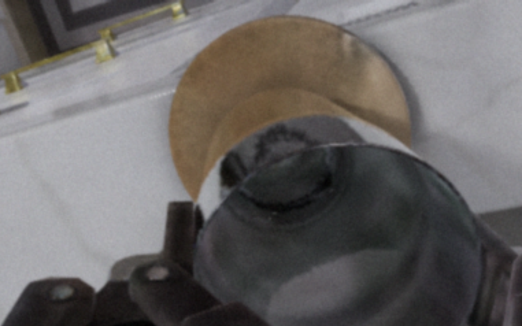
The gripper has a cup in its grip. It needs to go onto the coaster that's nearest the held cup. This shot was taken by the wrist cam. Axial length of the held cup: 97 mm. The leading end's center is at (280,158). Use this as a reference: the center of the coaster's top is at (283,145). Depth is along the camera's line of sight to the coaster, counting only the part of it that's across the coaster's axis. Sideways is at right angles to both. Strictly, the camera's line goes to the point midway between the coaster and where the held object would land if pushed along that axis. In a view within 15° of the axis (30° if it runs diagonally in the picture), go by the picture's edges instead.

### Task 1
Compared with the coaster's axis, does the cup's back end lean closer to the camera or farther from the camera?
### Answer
closer

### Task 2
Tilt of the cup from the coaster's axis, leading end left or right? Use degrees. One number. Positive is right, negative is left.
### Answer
-14

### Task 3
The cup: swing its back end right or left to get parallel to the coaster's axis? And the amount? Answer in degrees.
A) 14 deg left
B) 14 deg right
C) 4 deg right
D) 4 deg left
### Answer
A

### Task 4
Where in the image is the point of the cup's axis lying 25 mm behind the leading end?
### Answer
(289,178)

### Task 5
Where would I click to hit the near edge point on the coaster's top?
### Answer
(337,29)

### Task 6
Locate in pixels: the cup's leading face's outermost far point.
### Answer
(257,212)

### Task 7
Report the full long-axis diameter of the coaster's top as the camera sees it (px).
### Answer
245

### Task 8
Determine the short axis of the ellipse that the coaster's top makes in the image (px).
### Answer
229

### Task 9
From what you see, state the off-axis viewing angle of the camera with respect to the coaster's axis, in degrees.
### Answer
22

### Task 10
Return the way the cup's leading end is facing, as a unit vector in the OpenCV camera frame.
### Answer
[-0.04, -0.38, 0.93]

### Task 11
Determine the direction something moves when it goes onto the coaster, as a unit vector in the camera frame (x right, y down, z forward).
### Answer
[0.25, -0.46, 0.85]

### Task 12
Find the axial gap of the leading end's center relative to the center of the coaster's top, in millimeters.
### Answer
11.4

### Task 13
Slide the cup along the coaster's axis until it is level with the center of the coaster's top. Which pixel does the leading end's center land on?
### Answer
(284,147)

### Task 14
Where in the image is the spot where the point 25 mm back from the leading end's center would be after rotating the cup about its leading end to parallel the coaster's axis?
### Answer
(267,184)
